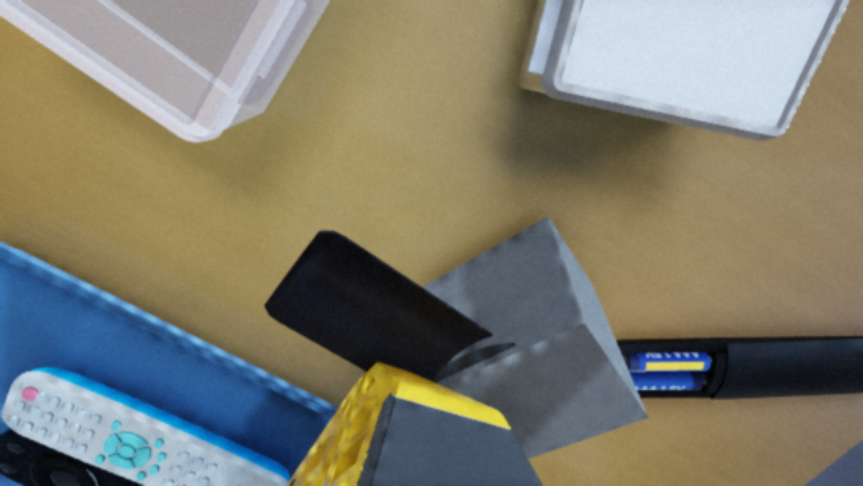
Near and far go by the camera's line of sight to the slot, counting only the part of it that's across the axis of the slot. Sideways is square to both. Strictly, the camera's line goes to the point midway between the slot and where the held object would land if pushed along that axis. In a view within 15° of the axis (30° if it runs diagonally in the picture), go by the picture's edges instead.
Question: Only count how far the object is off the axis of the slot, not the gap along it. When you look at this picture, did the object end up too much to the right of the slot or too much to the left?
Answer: left

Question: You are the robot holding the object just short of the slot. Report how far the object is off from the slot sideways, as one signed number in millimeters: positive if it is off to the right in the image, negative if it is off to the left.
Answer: -3.5 mm

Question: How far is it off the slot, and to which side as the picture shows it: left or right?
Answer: 3.5 mm to the left

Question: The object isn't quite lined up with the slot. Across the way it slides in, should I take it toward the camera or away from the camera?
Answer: away

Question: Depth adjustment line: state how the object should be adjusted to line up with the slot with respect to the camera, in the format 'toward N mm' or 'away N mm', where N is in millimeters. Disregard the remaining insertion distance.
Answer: away 4.6 mm

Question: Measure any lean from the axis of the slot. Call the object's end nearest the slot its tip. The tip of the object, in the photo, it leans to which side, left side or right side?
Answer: right

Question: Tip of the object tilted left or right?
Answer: Right

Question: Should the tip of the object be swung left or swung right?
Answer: It should be swung left.
